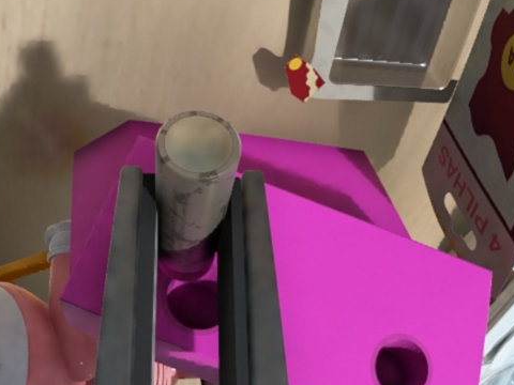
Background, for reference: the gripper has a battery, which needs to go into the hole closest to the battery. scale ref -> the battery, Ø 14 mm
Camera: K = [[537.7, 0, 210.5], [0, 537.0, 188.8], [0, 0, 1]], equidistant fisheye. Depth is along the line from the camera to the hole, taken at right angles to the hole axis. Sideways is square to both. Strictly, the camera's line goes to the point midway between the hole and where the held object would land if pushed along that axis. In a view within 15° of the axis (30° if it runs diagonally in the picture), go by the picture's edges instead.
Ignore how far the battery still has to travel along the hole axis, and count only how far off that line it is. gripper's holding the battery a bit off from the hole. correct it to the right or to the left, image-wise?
to the right

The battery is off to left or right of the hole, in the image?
Left

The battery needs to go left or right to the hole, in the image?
Right

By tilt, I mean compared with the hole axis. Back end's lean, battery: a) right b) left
b

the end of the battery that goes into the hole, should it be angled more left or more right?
left

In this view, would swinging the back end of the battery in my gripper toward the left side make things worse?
Yes

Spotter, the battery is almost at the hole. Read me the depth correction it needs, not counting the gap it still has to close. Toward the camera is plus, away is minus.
+4 mm

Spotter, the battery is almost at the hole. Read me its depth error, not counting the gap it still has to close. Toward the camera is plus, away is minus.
-4 mm
